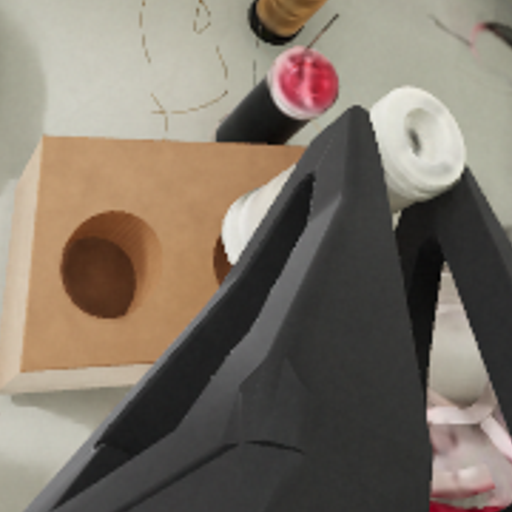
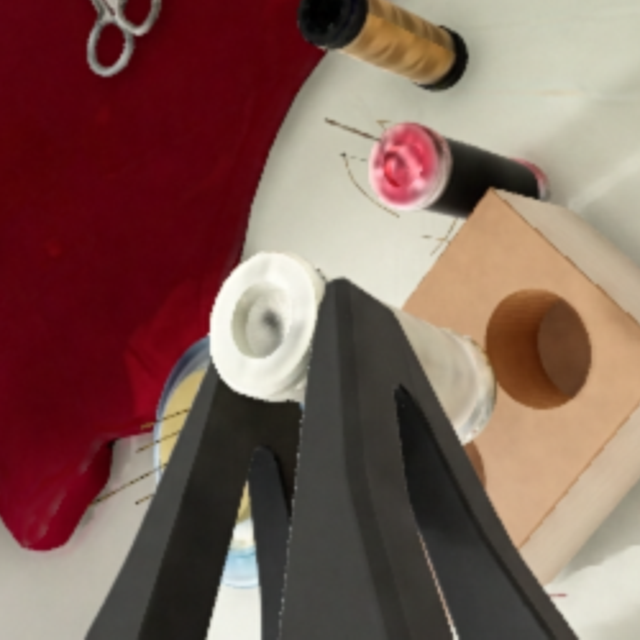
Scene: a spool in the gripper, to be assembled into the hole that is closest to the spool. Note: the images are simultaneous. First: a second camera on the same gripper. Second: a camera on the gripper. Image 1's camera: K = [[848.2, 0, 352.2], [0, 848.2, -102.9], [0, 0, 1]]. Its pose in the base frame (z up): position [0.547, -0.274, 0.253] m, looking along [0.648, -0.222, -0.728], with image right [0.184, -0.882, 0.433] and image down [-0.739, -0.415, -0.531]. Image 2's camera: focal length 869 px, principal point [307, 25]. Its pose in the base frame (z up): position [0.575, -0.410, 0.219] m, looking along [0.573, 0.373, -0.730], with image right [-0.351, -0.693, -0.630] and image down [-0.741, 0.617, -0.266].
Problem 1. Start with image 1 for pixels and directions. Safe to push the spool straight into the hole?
No. Tilt the spool's rear end 10° left and 6° down in the image, pivoting on its leading end. Shift the spool 8.9 mm right and 1.8 mm up in the image. Then guide it straight in.
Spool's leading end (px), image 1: [260, 239]
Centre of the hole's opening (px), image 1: [258, 260]
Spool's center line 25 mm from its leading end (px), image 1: [325, 198]
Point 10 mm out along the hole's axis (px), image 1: [273, 251]
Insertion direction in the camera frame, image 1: [-0.43, 0.53, 0.73]
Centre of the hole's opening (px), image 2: [536, 347]
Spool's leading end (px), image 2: [448, 388]
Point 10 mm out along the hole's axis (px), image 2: [513, 347]
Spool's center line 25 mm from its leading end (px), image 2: [379, 362]
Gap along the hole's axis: 25.2 mm
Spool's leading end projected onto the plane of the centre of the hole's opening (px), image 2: [512, 383]
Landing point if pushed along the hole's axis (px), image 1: [223, 264]
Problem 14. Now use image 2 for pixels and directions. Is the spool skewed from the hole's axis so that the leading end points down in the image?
Yes
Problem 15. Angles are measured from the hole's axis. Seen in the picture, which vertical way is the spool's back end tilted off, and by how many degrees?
Up, 11°
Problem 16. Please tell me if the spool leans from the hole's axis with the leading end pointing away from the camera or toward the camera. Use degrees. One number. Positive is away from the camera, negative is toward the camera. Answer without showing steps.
5
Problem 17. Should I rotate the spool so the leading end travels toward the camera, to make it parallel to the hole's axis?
Yes
